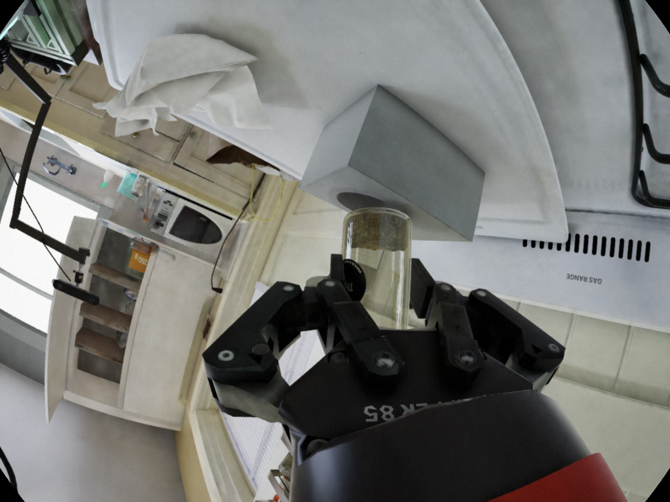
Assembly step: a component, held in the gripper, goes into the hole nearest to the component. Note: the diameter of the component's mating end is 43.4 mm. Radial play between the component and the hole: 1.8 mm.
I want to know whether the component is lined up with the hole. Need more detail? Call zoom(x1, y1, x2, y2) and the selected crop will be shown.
zoom(280, 170, 470, 360)
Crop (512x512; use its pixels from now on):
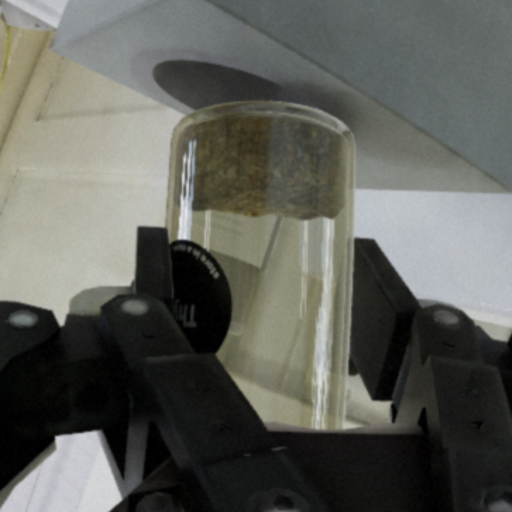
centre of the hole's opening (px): [240, 102]
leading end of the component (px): [263, 124]
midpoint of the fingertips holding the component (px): [251, 267]
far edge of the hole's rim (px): [234, 126]
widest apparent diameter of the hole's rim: 187 px
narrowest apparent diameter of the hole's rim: 55 px
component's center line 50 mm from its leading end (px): [253, 339]
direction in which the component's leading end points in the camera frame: [0.07, -0.98, 0.16]
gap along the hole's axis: 6.5 mm
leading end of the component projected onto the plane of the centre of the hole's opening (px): [271, 99]
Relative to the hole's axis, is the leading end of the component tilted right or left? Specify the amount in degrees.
left, 15 deg
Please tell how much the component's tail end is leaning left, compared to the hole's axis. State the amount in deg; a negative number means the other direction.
-15
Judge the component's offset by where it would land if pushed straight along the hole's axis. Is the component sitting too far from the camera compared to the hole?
No
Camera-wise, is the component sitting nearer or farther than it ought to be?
nearer
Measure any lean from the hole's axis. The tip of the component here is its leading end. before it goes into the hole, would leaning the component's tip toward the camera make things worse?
no
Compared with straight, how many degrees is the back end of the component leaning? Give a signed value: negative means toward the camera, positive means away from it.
-2°
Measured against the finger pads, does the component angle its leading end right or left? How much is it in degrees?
right, 1 deg
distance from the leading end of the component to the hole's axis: 12.2 mm
